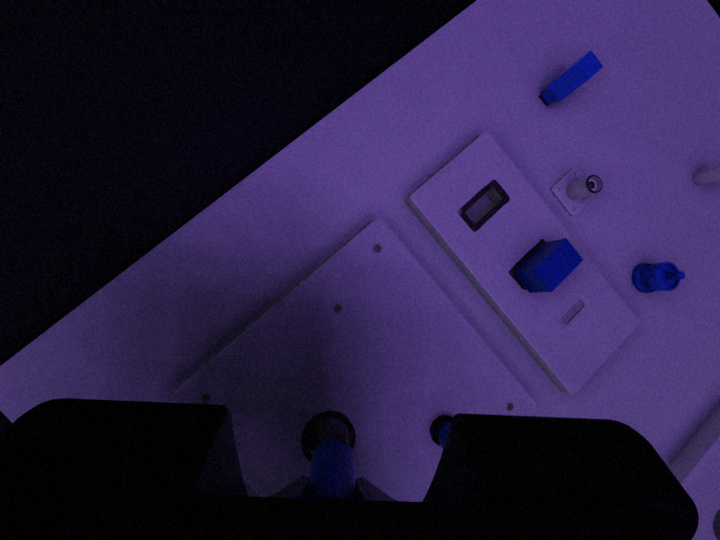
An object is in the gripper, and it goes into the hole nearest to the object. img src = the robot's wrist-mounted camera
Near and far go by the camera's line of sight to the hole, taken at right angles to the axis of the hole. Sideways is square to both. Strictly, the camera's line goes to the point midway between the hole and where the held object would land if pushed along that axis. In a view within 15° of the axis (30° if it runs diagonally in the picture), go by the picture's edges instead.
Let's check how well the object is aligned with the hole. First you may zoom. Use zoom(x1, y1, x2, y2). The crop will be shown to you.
zoom(270, 400, 410, 540)
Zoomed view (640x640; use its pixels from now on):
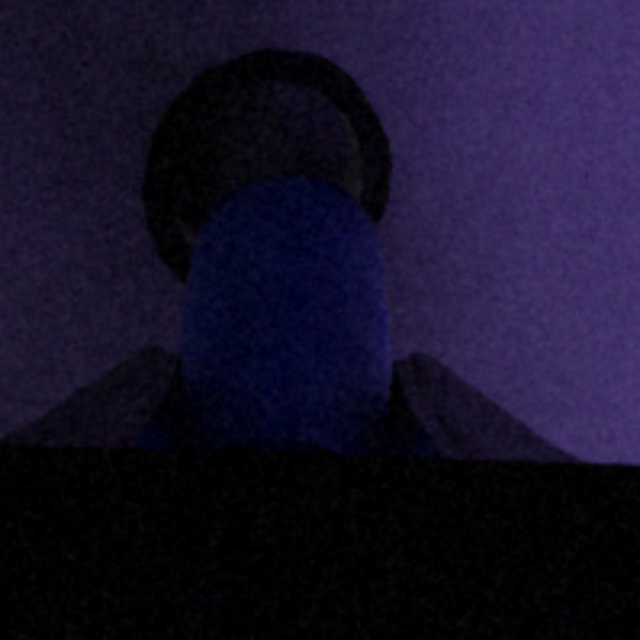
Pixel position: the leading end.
[287, 264]
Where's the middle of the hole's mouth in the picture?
[268, 180]
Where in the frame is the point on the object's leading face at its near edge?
[243, 179]
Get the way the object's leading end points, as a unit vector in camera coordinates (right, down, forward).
[-0.04, 0.01, 1.00]
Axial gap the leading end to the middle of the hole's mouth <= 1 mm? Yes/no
No
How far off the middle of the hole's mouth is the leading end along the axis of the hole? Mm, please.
7.9 mm
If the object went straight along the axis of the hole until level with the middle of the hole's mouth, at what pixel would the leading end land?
[273, 236]
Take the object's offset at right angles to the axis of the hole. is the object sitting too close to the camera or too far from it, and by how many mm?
too far from the camera, 4.5 mm
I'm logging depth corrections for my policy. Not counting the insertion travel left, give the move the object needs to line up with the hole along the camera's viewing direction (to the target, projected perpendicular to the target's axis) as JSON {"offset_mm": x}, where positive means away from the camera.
{"offset_mm": -4.5}
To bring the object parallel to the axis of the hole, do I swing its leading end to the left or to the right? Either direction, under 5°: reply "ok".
Left
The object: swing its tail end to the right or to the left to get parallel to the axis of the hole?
Right
